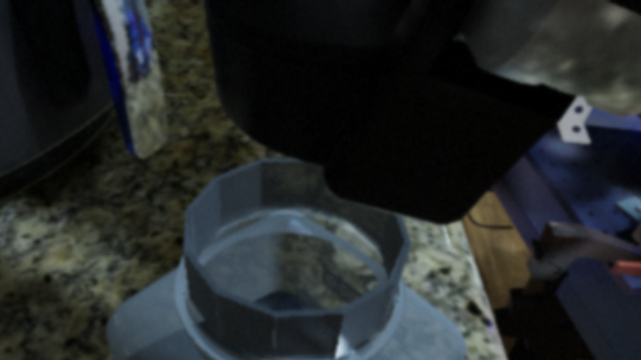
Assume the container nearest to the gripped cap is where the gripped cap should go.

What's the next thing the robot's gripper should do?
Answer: Swing the gripped cap's tail end 5° right and 4° to the far side, pivoting on its leading end. Move the gripped cap 11.0 mm left and 7.2 mm to the near side. Then slide it straight on.
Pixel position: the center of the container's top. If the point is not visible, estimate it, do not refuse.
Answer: (294, 226)
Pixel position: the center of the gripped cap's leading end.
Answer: (370, 70)
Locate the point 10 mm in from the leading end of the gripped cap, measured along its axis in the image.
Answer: (373, 16)
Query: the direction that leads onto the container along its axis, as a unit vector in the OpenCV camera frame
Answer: [-0.01, 0.70, 0.71]
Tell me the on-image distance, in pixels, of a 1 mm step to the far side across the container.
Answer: 3.2
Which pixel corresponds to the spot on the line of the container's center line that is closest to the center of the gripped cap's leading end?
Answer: (305, 84)
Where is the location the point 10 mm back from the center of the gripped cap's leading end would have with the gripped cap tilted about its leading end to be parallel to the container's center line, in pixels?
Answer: (379, 14)
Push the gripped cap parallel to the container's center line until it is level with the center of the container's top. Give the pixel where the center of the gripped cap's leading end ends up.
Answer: (347, 209)
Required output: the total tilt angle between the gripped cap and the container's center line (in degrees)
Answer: 6°
